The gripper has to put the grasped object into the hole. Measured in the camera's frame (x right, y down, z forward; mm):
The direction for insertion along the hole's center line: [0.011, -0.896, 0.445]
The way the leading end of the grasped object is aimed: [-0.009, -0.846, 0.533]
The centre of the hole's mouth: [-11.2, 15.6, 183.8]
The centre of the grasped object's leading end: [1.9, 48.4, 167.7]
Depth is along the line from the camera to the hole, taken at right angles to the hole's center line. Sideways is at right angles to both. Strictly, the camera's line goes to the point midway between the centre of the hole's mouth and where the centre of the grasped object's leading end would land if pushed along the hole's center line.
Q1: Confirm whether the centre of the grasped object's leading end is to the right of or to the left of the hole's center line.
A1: Right
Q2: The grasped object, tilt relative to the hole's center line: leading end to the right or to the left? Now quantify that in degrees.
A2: 0.9° left
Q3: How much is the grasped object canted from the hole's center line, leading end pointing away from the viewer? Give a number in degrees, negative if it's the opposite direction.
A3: 5.8
